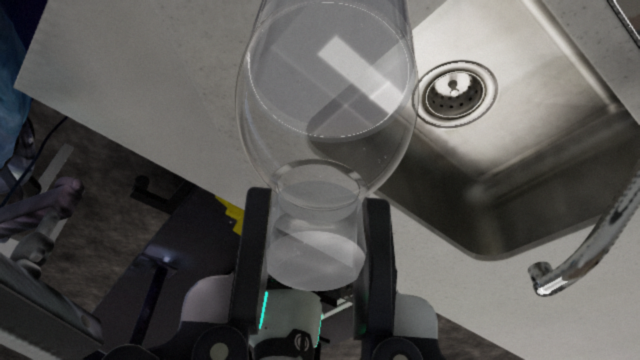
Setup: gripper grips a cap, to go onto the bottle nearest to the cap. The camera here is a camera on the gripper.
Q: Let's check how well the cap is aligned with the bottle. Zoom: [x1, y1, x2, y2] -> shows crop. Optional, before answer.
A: [210, 100, 410, 300]
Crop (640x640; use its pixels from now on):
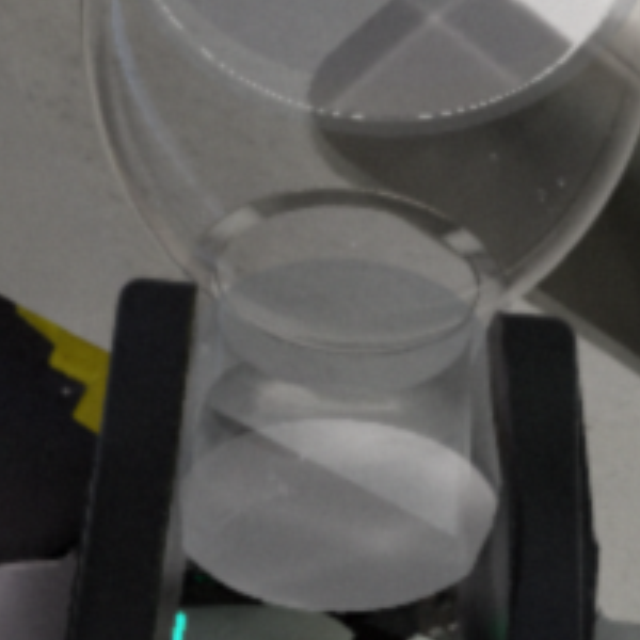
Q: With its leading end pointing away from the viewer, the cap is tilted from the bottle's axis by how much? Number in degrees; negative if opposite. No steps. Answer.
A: 4.6
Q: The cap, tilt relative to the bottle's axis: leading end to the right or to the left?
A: Left
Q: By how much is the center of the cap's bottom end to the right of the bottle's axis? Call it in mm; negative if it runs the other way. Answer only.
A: 0
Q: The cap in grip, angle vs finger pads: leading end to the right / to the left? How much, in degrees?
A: Left, 0.3 deg
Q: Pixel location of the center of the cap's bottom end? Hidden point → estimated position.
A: (339, 369)
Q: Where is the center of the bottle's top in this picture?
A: (343, 318)
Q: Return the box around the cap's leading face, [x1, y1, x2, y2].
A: [186, 257, 494, 464]
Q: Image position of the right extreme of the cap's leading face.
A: (493, 377)
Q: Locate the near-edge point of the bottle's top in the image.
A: (354, 202)
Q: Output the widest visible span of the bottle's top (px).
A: 332 px
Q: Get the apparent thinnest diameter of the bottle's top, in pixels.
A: 210 px
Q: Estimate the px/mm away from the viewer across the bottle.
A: 6.3
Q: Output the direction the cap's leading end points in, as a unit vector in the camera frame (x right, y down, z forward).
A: [0.01, -0.69, 0.72]
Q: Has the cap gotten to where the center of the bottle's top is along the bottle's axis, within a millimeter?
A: No
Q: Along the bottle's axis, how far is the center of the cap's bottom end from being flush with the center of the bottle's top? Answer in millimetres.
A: 7 mm
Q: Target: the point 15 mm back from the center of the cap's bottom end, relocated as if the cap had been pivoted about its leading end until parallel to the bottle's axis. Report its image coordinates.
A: (327, 504)
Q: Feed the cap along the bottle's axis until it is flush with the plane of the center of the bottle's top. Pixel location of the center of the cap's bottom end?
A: (345, 313)
